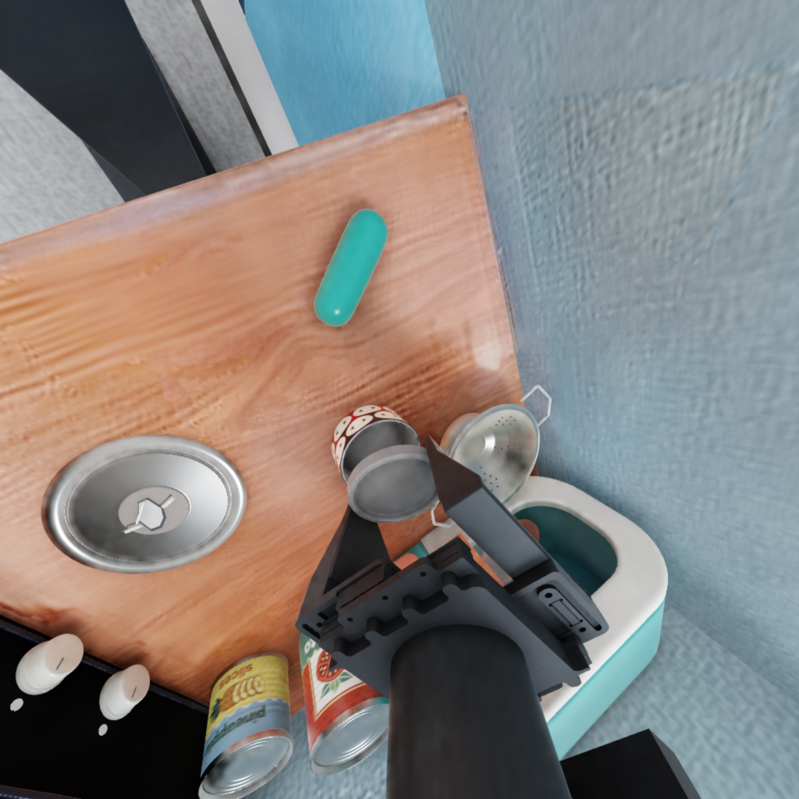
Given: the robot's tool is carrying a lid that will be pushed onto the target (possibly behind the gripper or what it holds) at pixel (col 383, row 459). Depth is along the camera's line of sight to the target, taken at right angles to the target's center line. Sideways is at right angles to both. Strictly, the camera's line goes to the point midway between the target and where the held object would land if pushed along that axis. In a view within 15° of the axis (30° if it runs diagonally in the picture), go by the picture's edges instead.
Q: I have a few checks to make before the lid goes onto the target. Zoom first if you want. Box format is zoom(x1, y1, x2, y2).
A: zoom(300, 360, 490, 550)
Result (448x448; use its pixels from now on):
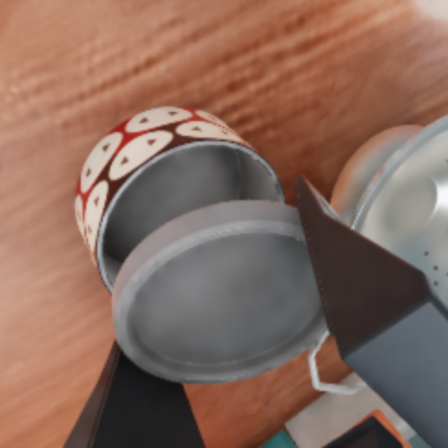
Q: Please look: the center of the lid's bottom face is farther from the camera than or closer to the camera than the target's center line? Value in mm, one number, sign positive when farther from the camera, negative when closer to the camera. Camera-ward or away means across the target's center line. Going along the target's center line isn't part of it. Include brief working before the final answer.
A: Leading end at (228, 285), target at (196, 233)
Gap along the axis ≈ 19.3 mm
Pushed straight on, it lands at (203, 251)
Its miss has a component of 18.7 px farther from the camera
Scale that way ≈ 2.56 px/mm
Offset = 18.7 / 2.56 = 7.3 mm
Answer: 7.3
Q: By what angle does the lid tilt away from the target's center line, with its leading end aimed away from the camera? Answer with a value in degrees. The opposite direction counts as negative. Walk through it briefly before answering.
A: Leading end at (228, 285)
10 mm back along its center line: (235, 313)
If it were straight, that would be at (242, 305)
The difference has a component of 3.0 px farther from the camera
At about 2.68 px/mm, that's 3.0 / 2.68 = 1.1 mm
Its tail end leans asin(1.1 / 10) = 6° that way, so its leading end points closer to the camera
Answer: -6
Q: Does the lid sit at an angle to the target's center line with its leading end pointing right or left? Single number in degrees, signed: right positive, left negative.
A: 17
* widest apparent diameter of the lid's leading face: 232 px
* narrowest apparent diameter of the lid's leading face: 152 px
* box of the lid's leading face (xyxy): [111, 198, 338, 359]
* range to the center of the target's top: 21.4 cm
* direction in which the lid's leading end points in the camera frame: [-0.21, -0.54, 0.81]
